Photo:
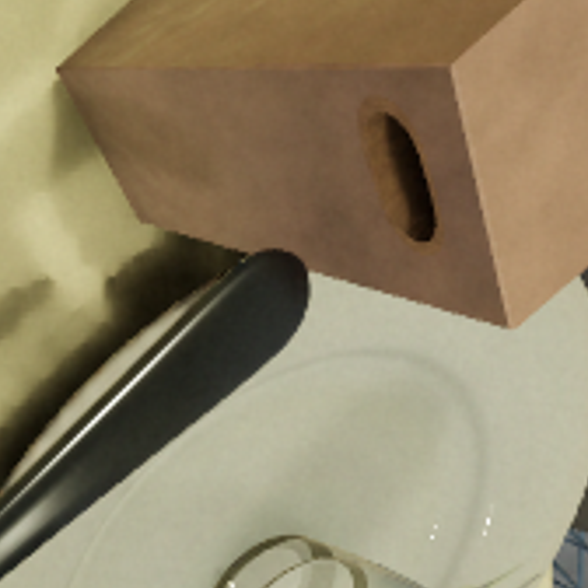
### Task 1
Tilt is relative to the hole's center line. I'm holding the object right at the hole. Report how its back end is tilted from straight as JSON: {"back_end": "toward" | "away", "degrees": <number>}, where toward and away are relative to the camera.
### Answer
{"back_end": "toward", "degrees": 3}

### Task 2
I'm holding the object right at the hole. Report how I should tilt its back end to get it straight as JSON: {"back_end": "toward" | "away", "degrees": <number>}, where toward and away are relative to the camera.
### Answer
{"back_end": "away", "degrees": 3}

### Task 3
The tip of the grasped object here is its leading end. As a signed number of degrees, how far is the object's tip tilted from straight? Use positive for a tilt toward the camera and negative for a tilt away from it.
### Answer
-3°

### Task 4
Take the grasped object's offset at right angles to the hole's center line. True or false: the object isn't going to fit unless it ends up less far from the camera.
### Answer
True
